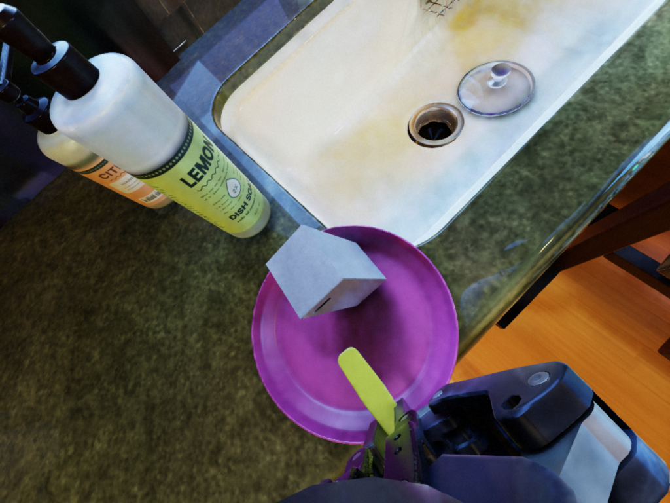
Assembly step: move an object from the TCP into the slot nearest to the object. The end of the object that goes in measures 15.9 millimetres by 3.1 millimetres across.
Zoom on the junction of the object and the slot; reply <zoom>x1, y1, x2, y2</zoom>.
<zoom>290, 270, 460, 440</zoom>
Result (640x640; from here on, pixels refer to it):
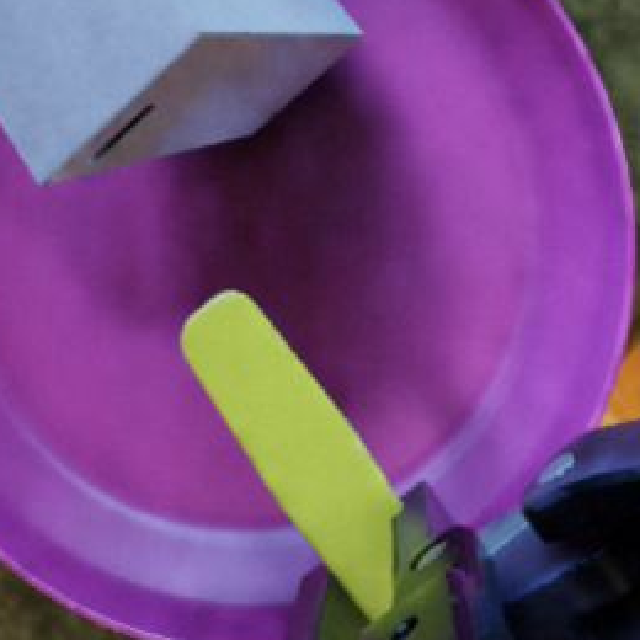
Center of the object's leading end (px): (202, 305)
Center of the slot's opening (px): (121, 133)
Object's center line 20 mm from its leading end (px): (279, 414)
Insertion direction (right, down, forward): [-0.57, -0.73, 0.38]
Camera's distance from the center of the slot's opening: 17.1 cm
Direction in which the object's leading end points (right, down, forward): [-0.59, -0.74, 0.31]
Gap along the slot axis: 31.1 mm
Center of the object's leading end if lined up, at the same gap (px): (225, 286)
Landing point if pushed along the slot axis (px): (100, 151)

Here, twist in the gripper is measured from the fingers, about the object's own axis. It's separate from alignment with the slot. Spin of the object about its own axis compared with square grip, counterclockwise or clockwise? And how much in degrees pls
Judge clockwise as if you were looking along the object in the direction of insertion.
4.2 degrees clockwise

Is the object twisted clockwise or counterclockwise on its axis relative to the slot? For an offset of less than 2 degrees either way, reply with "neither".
Clockwise

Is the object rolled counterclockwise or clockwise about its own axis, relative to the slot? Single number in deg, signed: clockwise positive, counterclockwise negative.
20.7

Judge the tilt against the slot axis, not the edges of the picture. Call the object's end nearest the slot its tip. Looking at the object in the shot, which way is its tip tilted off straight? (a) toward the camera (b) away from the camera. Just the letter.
a

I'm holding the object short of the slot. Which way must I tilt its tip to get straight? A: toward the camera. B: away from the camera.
B
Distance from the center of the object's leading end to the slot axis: 5.1 mm
